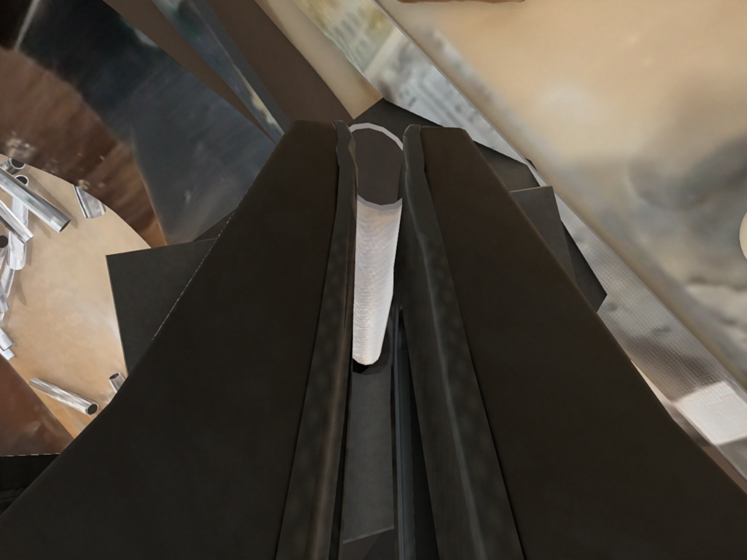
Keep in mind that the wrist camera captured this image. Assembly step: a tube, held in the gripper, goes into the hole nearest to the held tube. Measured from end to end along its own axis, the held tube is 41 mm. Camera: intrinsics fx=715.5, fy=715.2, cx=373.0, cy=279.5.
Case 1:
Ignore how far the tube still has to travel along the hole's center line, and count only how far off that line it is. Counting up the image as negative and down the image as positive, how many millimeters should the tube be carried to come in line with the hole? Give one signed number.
-2 mm
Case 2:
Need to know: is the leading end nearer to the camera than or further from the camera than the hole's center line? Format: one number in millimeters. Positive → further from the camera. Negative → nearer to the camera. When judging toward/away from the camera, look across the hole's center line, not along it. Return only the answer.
-1
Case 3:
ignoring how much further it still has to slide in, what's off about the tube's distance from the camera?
it's too close
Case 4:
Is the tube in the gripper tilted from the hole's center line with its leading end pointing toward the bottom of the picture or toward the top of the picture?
Down
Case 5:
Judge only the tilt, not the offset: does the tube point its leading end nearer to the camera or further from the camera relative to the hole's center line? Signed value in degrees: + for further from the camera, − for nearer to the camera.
7.3
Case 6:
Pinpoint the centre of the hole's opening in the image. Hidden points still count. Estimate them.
(362, 329)
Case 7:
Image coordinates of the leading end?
(362, 342)
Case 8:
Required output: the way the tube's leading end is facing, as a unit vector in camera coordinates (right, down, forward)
[-0.04, 0.42, 0.91]
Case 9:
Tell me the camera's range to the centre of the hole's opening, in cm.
9.7 cm
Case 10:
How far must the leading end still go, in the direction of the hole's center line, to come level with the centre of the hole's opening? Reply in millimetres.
2 mm
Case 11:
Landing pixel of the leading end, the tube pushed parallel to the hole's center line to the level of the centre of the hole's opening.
(358, 344)
